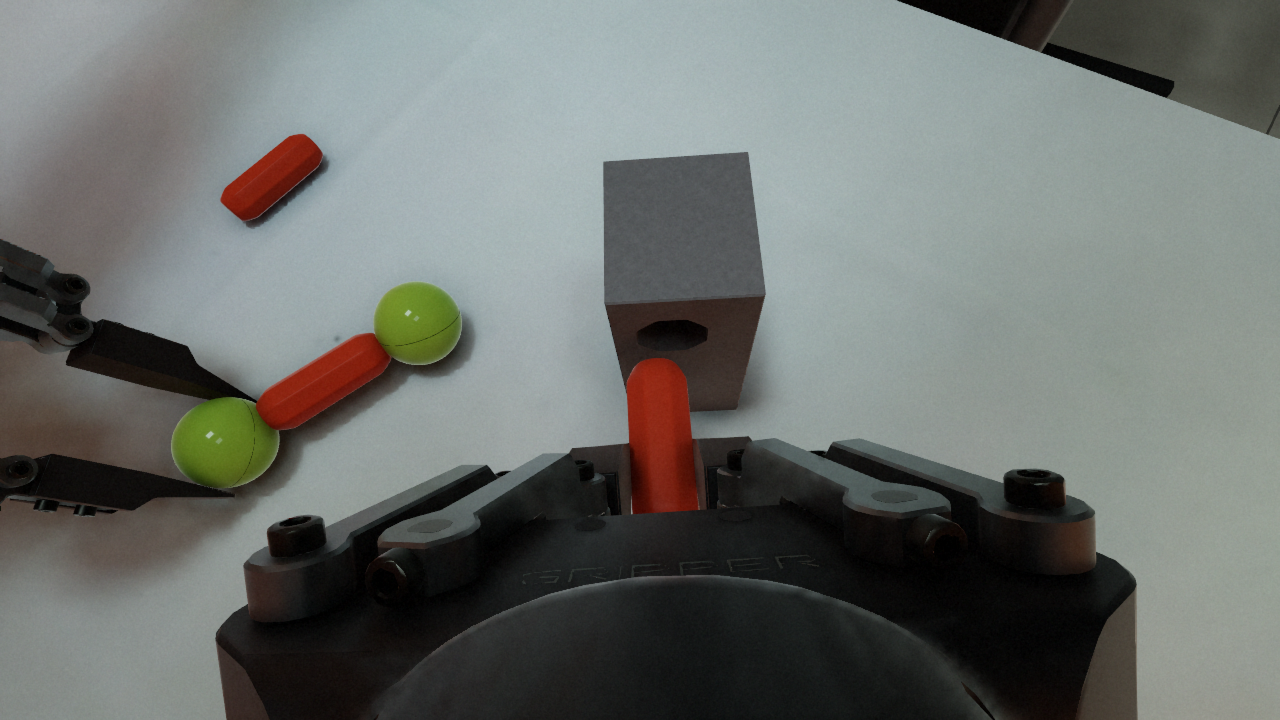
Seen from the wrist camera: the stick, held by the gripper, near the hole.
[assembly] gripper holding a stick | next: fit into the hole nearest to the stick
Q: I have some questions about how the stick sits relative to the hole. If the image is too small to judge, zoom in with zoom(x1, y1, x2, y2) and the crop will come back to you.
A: zoom(500, 290, 770, 560)
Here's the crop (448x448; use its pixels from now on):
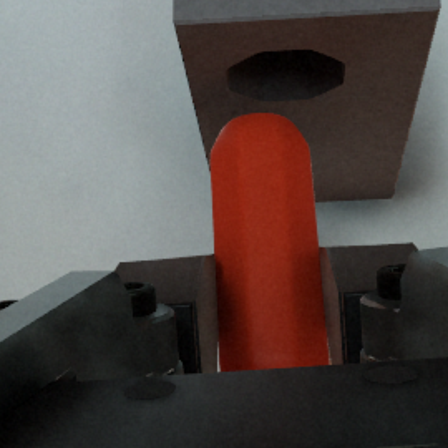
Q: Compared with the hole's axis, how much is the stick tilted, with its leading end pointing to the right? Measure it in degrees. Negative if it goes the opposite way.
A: -1
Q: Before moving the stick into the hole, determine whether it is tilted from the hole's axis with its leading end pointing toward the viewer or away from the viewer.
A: away
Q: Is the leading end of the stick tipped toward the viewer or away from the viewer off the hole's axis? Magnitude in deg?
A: away, 4°
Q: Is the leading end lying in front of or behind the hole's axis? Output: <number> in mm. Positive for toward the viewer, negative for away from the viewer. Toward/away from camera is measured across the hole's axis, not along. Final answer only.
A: -3
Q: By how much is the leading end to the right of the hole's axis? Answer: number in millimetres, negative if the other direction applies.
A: -5
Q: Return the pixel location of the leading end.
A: (258, 127)
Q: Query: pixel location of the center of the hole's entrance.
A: (285, 76)
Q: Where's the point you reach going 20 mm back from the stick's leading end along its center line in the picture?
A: (265, 231)
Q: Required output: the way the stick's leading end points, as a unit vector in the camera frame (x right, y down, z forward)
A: [-0.05, -0.89, 0.45]
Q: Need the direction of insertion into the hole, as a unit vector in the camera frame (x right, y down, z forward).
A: [-0.03, -0.92, 0.39]
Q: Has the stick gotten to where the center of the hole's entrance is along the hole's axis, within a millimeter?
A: no
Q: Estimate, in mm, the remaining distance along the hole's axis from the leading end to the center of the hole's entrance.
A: 8 mm
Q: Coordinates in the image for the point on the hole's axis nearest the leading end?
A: (287, 118)
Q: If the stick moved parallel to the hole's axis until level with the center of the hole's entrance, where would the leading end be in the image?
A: (256, 86)
